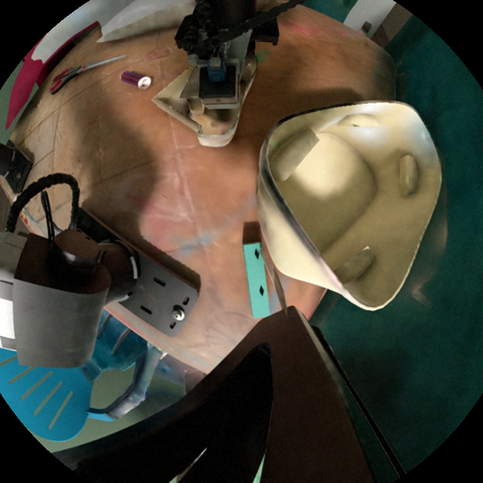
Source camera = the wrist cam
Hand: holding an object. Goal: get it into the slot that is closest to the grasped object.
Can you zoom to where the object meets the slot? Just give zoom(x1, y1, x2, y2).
zoom(210, 210, 310, 310)
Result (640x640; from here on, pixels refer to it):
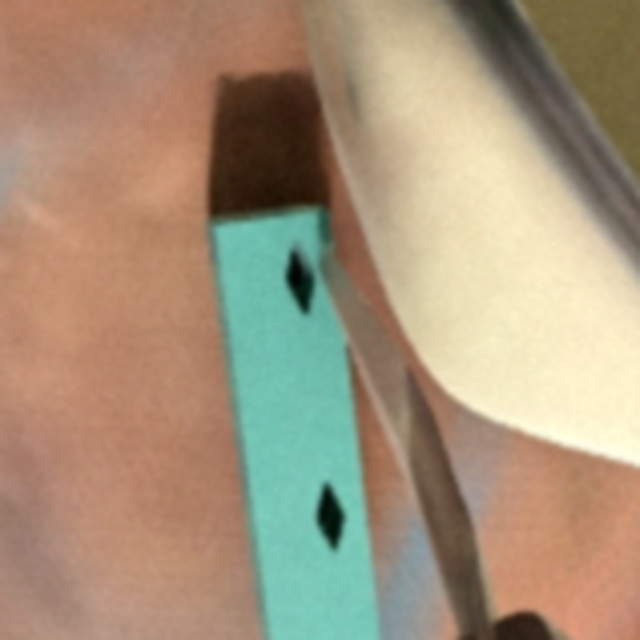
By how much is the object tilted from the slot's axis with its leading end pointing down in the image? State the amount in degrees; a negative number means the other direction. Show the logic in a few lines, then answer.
Leading end at x=325, y=265
50 mm back along its center line: x=351, y=330
If it were straight, that would be at x=387, y=295
The difference has a component of 34.7 px down in the image
At about 9.14 px/mm, that's 34.7 / 9.14 = 3.8 mm
Its tail end leans asin(3.8 / 50) = 4° that way, so its leading end points up in the image
So: -4
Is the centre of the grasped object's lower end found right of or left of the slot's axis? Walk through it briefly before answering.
Leading end at x=325, y=265, slot at x=300, y=277
Gap along the axis ≈ 2.0 mm
Pushed straight in, it lands at x=323, y=264
Its miss has a component of 23.2 px right
Scale that way ≈ 6.62 px/mm
Offset = 23.2 / 6.62 = 3.5 mm
So: right
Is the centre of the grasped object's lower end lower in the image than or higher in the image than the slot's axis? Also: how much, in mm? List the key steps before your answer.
Leading end at x=325, y=265, slot at x=300, y=277
Gap along the axis ≈ 2.0 mm
Pushed straight in, it lands at x=323, y=264
Its miss has a component of 13.0 px up in the image
Scale that way ≈ 6.67 px/mm
Offset = 13.0 / 6.67 = 1.9 mm
So: higher, 1.9 mm
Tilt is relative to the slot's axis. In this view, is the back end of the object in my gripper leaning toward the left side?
Yes
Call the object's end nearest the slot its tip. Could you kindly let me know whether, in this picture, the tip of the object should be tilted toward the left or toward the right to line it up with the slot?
The tip should be tilted toward the left.
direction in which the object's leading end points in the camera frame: [0.04, -0.09, 0.99]
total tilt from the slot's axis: 6°
